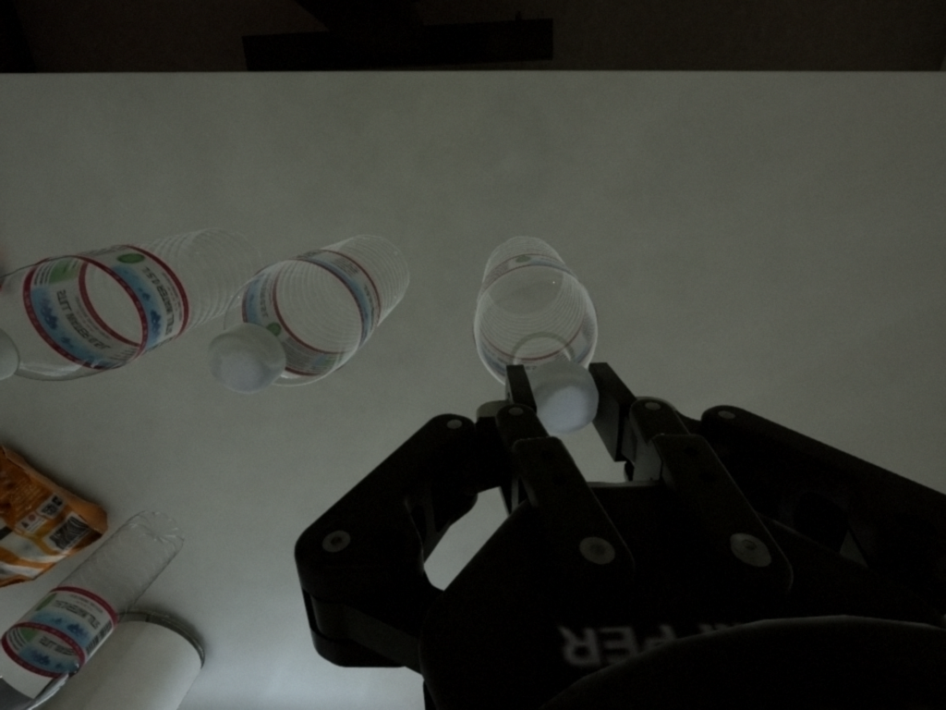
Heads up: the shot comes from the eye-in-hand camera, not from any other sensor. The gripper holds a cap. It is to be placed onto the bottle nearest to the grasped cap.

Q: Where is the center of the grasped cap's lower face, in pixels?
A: [557, 390]
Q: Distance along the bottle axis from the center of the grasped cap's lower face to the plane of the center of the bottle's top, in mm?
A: 3 mm
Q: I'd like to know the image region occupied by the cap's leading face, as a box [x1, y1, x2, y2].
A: [521, 359, 594, 418]
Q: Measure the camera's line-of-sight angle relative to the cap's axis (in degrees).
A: 37°
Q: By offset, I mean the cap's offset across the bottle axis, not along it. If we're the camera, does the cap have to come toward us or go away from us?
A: toward us
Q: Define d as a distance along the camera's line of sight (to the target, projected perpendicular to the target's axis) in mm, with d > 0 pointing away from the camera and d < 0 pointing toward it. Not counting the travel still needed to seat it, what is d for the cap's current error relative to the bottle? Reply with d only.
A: 6
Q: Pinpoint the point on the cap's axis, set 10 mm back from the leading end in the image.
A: [562, 406]
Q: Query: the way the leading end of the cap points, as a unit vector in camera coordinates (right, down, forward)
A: [-0.01, -0.50, 0.86]
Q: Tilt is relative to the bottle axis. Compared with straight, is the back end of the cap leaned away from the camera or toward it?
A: Away from the camera
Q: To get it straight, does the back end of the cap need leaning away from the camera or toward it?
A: Toward the camera
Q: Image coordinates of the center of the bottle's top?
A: [544, 374]
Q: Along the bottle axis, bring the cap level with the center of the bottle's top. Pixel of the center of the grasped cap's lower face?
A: [556, 386]
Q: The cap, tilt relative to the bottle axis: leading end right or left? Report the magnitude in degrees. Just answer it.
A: Left, 1°
